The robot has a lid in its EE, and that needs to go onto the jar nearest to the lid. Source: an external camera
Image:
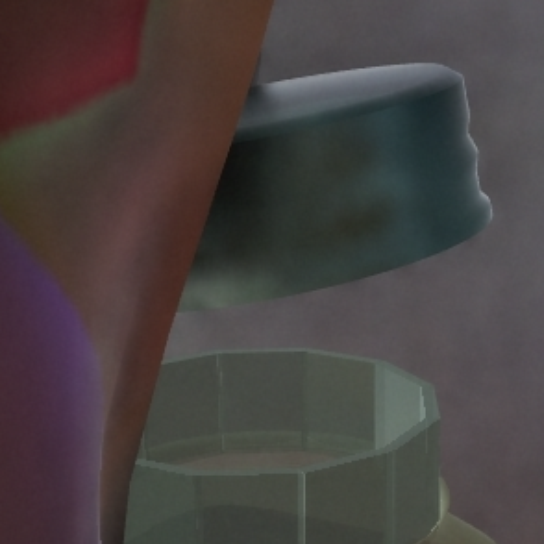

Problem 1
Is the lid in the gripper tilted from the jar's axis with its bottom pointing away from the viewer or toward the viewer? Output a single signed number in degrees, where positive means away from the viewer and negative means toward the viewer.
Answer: -4
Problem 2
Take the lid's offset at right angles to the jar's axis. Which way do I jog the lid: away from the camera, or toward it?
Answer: toward
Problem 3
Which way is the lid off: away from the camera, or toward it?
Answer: away
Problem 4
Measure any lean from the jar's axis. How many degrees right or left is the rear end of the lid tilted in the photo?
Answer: 11° left.
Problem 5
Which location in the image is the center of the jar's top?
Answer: (256, 404)
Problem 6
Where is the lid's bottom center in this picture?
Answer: (285, 253)
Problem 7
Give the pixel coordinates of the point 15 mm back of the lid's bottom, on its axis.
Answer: (256, 115)
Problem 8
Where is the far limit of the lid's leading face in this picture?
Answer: (285, 216)
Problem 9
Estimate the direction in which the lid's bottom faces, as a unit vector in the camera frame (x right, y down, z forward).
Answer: [0.17, 0.96, 0.22]
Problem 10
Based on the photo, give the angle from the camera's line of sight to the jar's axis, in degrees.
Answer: 70°
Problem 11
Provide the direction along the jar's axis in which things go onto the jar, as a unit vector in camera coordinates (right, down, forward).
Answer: [-0.02, 0.97, 0.26]
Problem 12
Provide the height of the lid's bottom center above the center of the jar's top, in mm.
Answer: 14.9 mm
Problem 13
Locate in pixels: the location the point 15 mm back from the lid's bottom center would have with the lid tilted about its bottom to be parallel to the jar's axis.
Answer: (282, 113)
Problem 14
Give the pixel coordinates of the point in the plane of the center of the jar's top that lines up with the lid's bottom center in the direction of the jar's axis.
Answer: (287, 385)
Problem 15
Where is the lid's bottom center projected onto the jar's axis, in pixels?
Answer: (253, 268)
